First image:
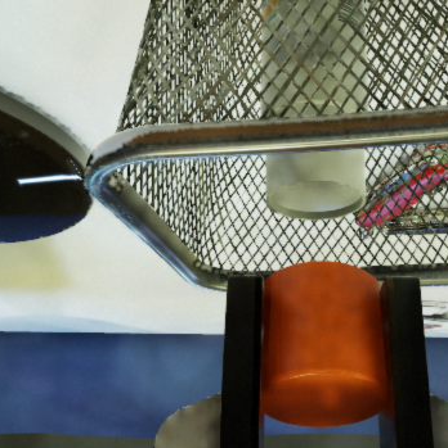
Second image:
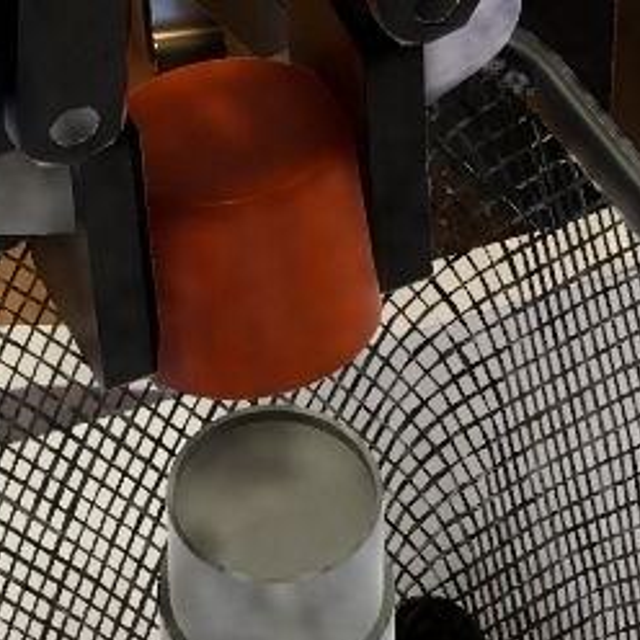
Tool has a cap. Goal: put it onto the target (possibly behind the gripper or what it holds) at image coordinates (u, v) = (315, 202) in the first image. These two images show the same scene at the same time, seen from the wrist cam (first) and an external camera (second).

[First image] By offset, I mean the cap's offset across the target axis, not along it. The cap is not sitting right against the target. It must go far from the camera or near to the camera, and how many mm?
Far from the camera, by 5.3 mm.

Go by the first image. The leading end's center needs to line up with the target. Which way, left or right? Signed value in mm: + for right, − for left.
-0.5

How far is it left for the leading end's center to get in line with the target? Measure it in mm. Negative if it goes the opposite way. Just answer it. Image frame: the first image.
0.5

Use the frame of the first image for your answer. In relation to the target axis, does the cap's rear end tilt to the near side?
Yes

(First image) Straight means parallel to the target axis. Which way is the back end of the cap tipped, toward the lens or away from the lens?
Toward the lens

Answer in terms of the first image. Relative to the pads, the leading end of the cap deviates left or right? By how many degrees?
0 deg
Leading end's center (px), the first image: (319, 296)
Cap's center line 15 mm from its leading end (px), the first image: (321, 357)
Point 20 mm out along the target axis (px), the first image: (317, 282)
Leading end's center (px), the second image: (254, 321)
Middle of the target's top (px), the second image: (274, 492)
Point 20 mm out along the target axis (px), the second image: (272, 386)
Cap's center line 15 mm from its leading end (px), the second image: (234, 208)
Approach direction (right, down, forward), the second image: [0.02, 0.54, 0.84]
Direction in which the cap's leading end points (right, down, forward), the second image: [0.15, 0.76, 0.64]
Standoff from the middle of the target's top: 24.8 mm
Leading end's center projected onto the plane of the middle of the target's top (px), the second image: (257, 455)
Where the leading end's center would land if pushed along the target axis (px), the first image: (318, 192)

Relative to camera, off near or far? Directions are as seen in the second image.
Far

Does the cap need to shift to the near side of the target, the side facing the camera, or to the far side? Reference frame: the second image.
near
